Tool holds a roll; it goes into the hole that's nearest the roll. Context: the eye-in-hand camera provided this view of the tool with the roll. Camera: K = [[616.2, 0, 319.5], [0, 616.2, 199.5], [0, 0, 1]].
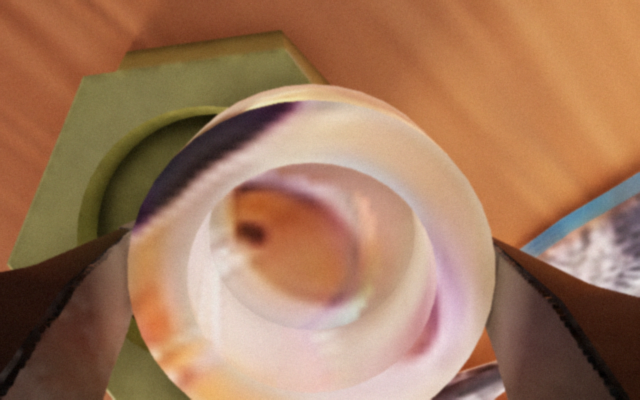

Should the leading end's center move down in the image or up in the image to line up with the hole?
down
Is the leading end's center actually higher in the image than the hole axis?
yes
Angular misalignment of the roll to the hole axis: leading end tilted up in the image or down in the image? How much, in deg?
up, 17°
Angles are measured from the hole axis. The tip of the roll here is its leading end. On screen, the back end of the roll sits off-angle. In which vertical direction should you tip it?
Up
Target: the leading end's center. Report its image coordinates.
[312, 236]
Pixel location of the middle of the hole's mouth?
[207, 236]
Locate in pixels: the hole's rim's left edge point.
[76, 236]
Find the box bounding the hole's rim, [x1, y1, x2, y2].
[77, 106, 337, 365]
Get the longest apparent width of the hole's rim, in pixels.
261 px
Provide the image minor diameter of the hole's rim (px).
257 px
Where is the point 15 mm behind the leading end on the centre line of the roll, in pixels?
[312, 273]
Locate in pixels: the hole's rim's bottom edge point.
[207, 366]
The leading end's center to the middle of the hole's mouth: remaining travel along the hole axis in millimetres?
Hard to tell from nearly end-on: probably 16 to 29 mm. A look from the side would settle it.
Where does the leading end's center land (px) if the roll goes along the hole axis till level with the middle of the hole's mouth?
[312, 231]
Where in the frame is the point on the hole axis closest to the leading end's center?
[188, 242]
